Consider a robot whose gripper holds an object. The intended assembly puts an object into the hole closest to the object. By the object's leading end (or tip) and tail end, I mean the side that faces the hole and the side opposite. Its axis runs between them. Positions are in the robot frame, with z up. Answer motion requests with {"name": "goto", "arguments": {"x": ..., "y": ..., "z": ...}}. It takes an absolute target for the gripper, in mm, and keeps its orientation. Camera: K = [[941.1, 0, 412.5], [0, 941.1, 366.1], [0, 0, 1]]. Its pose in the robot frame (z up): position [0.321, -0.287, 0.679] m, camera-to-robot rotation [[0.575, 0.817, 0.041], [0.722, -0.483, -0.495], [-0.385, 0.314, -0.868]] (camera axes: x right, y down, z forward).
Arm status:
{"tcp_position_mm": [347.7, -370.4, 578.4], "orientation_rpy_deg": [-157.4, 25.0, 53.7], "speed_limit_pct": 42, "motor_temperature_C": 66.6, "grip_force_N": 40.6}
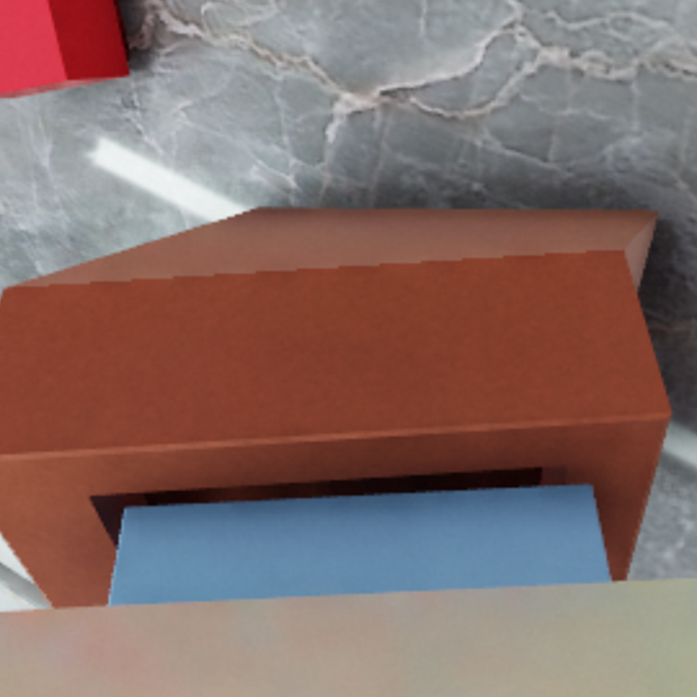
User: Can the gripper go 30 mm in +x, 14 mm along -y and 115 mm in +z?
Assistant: {"name": "goto", "arguments": {"x": 377.7, "y": -384.4, "z": 693.4}}
